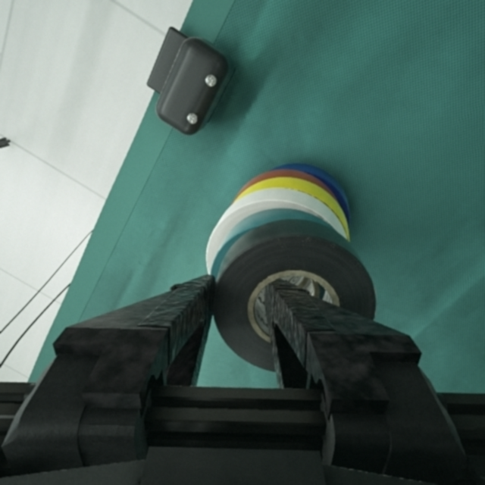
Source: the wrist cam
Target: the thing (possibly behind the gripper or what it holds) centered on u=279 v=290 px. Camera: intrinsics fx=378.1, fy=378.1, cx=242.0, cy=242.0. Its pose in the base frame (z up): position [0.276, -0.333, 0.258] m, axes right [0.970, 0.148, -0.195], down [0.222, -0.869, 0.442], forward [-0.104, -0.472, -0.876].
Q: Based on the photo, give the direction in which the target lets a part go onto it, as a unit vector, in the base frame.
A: [0.00, 0.00, -1.00]
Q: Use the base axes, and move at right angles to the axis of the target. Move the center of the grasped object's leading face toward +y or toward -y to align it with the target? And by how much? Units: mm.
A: -y, 7 mm
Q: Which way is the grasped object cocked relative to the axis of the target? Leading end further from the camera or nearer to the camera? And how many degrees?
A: further, 5 deg
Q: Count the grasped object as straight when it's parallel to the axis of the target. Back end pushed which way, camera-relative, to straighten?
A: Away from the camera.
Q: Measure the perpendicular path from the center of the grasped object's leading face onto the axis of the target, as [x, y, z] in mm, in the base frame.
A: [-4.2, -7.5, 0.0]
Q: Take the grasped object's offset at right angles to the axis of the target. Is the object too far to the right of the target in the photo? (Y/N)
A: Y
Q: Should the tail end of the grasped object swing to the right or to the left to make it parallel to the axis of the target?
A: left
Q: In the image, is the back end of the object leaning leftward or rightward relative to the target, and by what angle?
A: Rightward, 8°
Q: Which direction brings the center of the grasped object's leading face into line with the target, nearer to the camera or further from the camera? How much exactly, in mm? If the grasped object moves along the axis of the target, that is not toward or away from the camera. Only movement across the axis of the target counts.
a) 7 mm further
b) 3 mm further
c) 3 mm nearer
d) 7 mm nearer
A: a
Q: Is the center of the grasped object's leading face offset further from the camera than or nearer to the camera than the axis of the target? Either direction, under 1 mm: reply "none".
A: nearer
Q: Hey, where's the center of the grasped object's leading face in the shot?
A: (290, 287)
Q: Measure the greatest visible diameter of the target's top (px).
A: 147 px
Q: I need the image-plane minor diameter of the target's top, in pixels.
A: 123 px
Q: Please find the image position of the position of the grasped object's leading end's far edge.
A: (280, 347)
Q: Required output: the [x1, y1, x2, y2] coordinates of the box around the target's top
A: [210, 223, 355, 347]
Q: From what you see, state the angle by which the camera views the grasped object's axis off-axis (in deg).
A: 30 deg
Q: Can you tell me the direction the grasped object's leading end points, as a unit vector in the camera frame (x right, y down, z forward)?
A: [0.05, -0.39, 0.92]
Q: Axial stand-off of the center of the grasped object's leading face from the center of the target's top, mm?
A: 7 mm
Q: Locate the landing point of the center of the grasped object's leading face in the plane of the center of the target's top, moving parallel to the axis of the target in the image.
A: (291, 279)
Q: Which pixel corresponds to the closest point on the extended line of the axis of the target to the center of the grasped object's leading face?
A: (278, 298)
